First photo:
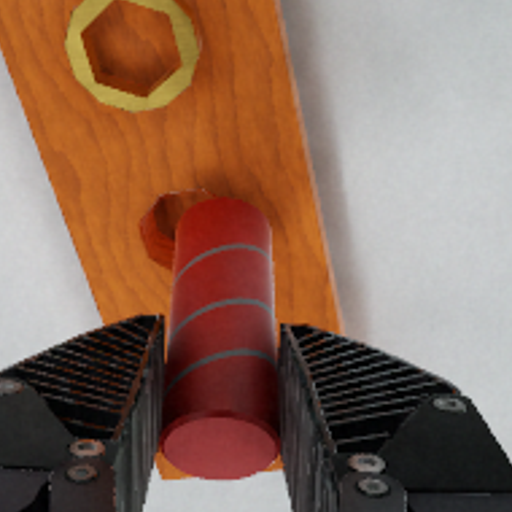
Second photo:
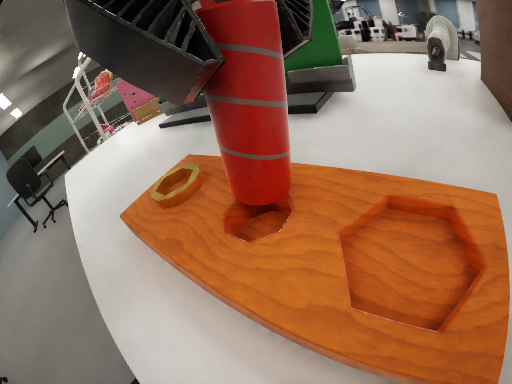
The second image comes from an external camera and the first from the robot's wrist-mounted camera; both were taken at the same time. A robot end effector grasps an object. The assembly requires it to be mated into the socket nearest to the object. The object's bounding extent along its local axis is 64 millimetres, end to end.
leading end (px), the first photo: (223, 231)
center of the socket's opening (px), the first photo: (191, 235)
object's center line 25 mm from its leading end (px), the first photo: (222, 303)
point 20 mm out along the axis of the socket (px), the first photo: (182, 279)
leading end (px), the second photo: (261, 184)
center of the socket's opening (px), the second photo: (256, 211)
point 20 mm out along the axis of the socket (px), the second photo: (237, 167)
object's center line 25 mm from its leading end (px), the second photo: (251, 127)
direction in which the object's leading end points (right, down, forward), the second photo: [0.14, 0.72, 0.68]
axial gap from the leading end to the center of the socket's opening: 5 mm
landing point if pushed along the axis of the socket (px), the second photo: (264, 193)
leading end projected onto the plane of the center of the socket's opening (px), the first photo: (225, 221)

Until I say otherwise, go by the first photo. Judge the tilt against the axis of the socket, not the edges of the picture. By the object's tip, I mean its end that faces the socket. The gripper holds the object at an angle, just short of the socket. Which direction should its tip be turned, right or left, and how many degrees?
Right, 5 degrees

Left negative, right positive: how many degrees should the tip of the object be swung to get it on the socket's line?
5°

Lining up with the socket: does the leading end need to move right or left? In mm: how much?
8 mm left

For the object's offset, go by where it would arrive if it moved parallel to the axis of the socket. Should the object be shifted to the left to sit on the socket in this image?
Yes

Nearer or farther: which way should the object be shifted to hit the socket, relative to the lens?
Farther

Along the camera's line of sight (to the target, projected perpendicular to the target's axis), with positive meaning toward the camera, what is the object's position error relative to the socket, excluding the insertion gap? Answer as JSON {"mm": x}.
{"mm": 6}

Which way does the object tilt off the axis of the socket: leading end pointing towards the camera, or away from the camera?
towards
